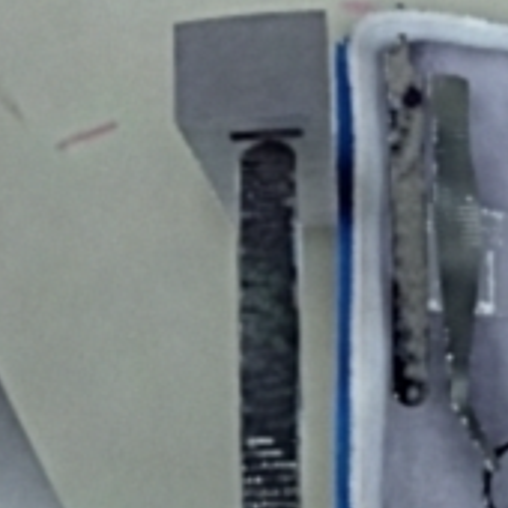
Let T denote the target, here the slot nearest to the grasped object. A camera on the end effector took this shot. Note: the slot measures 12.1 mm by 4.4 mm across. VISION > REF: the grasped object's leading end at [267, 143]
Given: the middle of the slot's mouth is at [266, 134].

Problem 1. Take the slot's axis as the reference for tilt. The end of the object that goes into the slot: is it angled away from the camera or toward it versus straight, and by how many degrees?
Away from the camera, 18°

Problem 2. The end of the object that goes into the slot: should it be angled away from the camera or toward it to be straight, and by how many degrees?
Toward the camera, 18°

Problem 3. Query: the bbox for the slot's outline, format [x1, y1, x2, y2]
[227, 127, 304, 142]

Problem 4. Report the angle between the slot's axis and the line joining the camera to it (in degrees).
63

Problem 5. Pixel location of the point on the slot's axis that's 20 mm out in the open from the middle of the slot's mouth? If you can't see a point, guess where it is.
[269, 230]

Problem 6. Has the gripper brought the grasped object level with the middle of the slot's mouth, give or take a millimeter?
yes

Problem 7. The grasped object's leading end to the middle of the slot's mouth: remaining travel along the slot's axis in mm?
0.7 mm

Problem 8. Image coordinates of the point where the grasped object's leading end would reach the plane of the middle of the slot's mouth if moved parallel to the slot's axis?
[267, 140]

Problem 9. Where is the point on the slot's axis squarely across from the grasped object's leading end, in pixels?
[266, 137]
